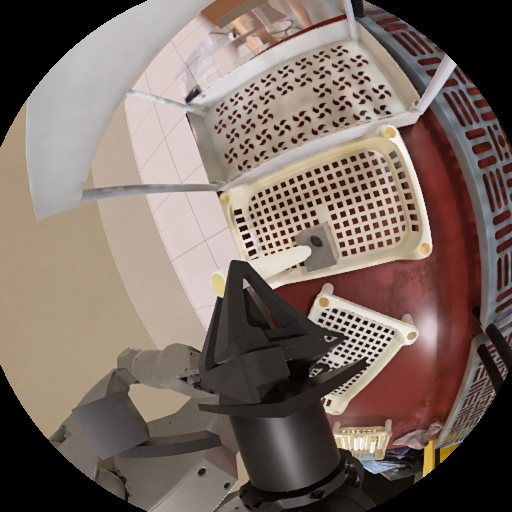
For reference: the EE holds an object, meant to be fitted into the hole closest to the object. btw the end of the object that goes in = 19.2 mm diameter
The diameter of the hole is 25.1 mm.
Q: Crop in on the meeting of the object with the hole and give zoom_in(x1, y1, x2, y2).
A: zoom_in(260, 210, 360, 310)
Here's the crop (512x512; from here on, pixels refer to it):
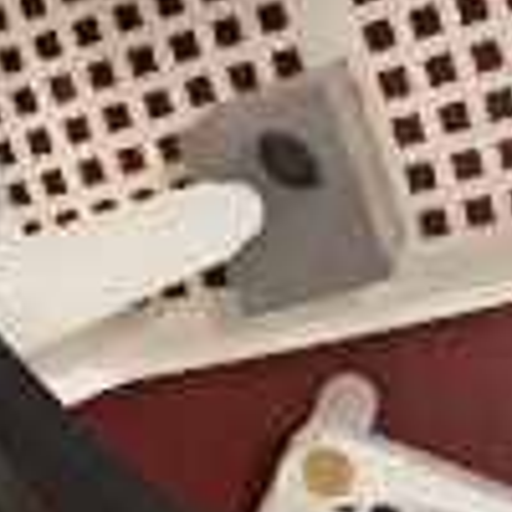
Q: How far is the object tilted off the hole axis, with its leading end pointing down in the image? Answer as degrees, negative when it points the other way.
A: 3
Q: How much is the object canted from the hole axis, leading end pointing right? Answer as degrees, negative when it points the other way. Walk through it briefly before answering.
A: Leading end at [236, 211]
50 mm back along its center line: [134, 251]
If it were straight, that would be at [181, 274]
The difference has a component of 50.8 px left
At about 4.63 px/mm, that's 50.8 / 4.63 = 11.0 mm
Its back end leans asin(11.0 / 50) = 13° that way, so its leading end points right
Answer: 13
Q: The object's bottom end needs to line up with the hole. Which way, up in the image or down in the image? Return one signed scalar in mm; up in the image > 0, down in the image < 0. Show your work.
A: Leading end at [236, 211], hole at [274, 178]
Gap along the axis ≈ 16.4 mm
Pushed straight in, it lands at [249, 195]
Its miss has a component of 20.9 px down in the image
Scale that way ≈ 3.65 px/mm
Offset = 20.9 / 3.65 = 5.7 mm
Answer: 5.7
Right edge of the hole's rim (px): [321, 184]
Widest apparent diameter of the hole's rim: 96 px
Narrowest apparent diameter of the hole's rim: 90 px
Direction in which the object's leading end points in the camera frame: [0.64, -0.19, 0.74]
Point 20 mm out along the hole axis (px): [259, 196]
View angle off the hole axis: 17°
